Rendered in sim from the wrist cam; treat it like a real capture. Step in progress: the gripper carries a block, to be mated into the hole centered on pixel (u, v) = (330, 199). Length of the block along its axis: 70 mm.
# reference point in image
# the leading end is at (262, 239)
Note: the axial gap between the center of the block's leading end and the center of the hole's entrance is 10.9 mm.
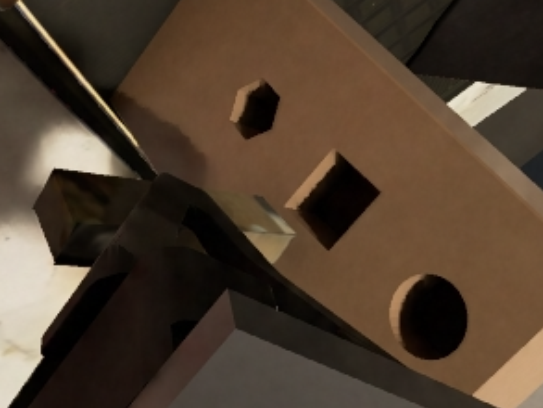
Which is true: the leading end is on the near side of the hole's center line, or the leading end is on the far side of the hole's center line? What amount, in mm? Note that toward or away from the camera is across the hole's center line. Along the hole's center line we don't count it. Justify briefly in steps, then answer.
Leading end at (262, 239), hole at (330, 199)
Gap along the axis ≈ 10.9 mm
Pushed straight in, it lands at (285, 243)
Its miss has a component of 34.6 px to the far side
Scale that way ≈ 2.86 px/mm
Offset = 34.6 / 2.86 = 12.1 mm
Answer: Far side, 12.1 mm
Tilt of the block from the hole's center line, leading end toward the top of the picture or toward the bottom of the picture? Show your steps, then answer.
Leading end at (262, 239)
50 mm back along its center line: (121, 225)
If it were straight, that would be at (131, 215)
The difference has a component of 11.7 px toward the bottom of the picture
At about 4.31 px/mm, that's 11.7 / 4.31 = 2.7 mm
Its back end leans asin(2.7 / 50) = 3° that way, so its leading end points toward the top of the picture
Answer: Up
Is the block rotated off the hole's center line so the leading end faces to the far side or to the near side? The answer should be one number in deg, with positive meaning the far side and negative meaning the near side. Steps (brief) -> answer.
If it were straight, the block would be seen about 38° from end-on
It's seen about 42° from end-on
Its back end leans 42 - 38 = 4° to the far side, so its leading end points to the near side
Answer: -4
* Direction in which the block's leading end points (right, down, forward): [0.70, 0.18, 0.69]
